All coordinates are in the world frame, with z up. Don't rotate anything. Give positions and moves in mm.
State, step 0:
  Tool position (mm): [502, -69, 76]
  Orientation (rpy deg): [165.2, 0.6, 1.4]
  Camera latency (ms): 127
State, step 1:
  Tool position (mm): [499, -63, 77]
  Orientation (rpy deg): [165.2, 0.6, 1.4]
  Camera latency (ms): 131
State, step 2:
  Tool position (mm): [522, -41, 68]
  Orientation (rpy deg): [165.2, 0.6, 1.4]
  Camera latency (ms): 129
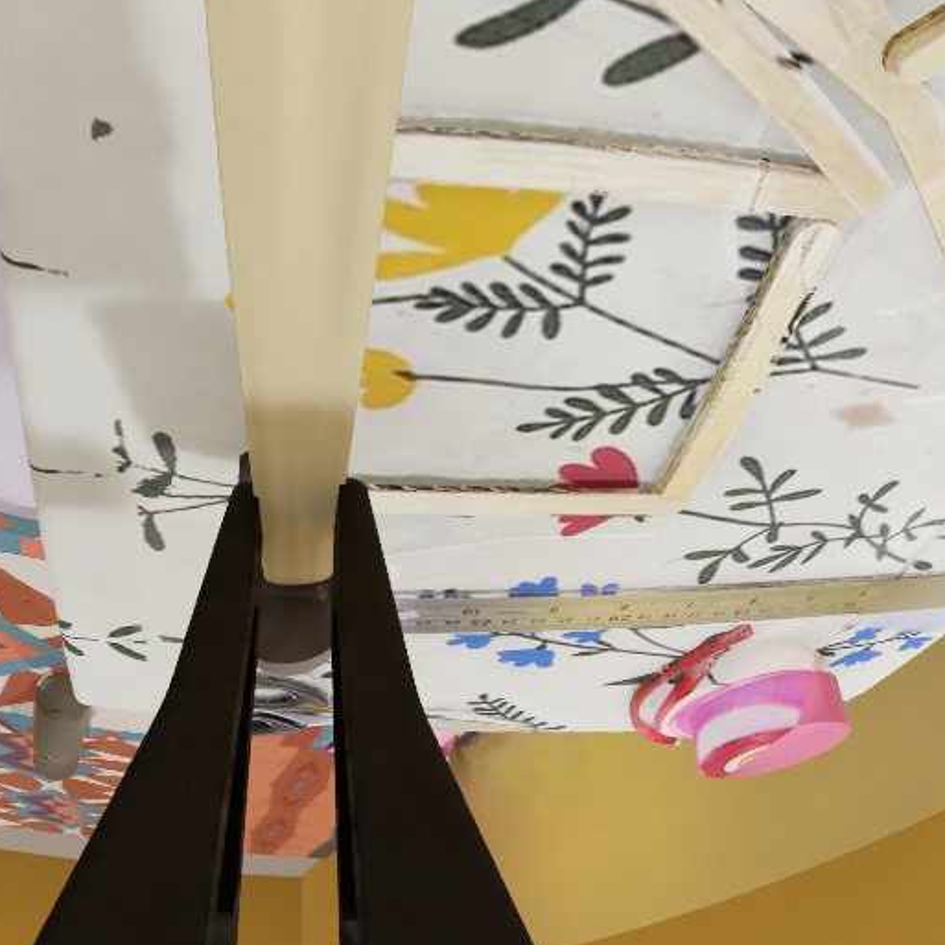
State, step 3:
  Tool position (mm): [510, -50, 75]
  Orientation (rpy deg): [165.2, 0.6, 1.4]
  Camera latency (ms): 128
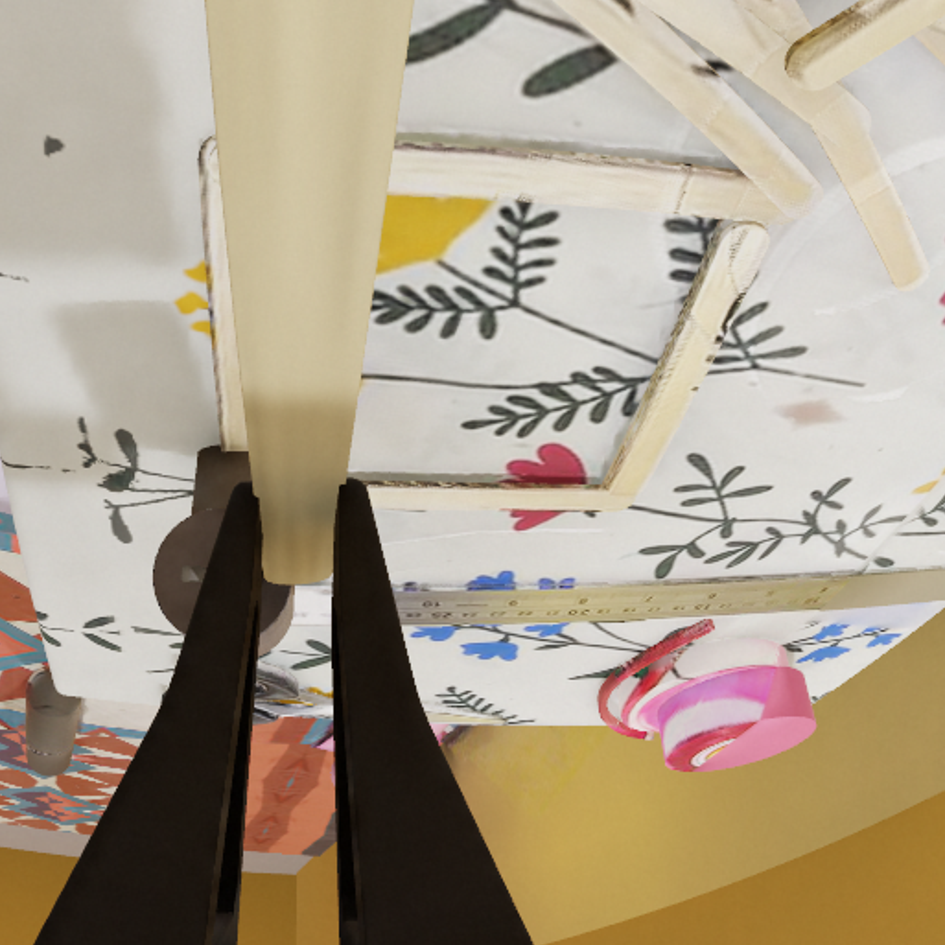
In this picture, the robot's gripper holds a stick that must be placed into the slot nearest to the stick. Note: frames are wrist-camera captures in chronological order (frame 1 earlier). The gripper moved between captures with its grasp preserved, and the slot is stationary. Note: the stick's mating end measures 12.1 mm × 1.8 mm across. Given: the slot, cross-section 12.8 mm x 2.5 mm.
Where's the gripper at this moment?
[510, -50, 75]
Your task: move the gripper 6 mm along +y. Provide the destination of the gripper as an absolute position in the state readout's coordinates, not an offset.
[510, -44, 75]
